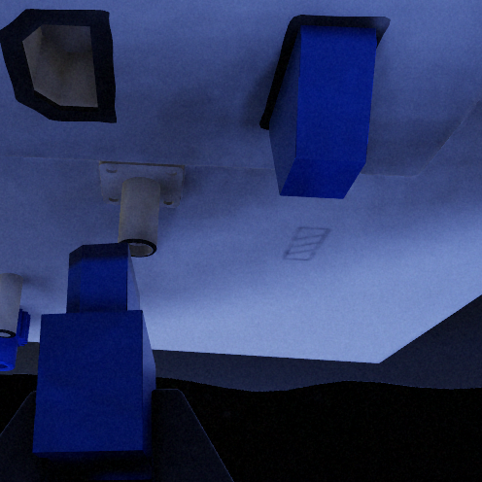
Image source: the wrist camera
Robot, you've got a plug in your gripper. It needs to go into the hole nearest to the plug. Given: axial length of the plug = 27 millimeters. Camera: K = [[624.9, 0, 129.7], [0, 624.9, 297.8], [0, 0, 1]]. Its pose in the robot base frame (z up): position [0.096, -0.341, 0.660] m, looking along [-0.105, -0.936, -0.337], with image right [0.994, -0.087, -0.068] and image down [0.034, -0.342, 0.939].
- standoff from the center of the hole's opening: 29 mm
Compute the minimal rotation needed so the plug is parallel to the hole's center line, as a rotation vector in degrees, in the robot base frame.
[5, -4, 0]
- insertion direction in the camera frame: [0.07, -0.94, 0.34]
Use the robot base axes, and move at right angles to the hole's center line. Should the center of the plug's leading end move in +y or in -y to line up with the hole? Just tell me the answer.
+y
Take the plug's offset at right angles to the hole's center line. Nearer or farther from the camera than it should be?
farther
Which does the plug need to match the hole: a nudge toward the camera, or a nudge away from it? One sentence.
It needs a nudge toward the camera.
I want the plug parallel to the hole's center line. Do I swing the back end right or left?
left
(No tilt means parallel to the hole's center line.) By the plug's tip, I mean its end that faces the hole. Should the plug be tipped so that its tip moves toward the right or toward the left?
Its tip should move toward the right.
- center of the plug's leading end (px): (106, 273)
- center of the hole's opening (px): (62, 70)
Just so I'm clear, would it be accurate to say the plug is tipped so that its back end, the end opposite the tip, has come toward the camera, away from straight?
Yes
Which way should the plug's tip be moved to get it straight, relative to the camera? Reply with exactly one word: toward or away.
toward
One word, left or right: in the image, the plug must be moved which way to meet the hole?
left
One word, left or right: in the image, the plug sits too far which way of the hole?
right
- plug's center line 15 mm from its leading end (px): (104, 376)
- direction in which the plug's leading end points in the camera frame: [0.00, -0.91, 0.42]
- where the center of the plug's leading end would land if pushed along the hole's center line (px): (121, 99)
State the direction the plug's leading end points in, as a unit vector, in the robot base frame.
[-0.07, -0.08, -0.99]
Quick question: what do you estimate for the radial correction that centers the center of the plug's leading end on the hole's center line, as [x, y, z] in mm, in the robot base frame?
[-8.0, 6.6, 0.0]
